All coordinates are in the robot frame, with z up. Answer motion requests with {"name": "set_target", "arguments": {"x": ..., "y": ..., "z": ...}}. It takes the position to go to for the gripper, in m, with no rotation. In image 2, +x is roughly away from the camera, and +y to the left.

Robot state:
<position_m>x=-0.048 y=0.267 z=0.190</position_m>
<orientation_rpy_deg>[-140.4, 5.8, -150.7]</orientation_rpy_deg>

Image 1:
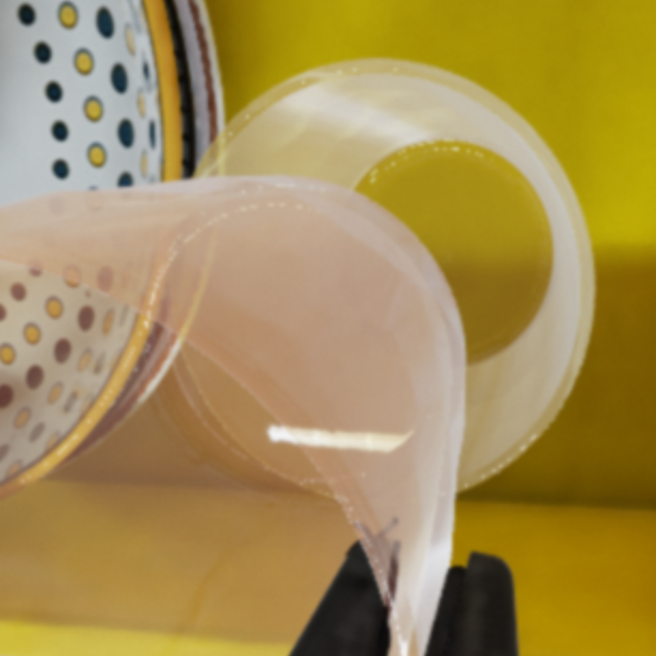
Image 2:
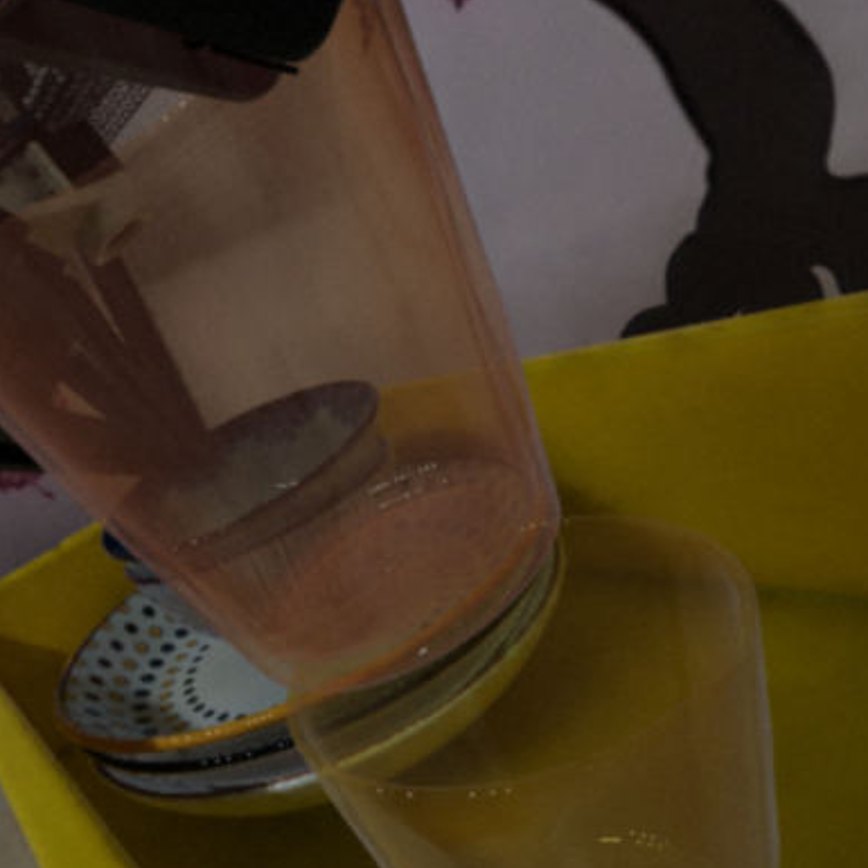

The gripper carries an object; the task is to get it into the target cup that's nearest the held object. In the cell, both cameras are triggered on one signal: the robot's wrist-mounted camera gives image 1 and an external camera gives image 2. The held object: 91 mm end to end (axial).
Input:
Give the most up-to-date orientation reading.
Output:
[-140.4, 5.8, -150.7]

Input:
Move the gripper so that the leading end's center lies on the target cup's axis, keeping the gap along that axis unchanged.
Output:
{"name": "set_target", "arguments": {"x": -0.051, "y": 0.255, "z": 0.190}}
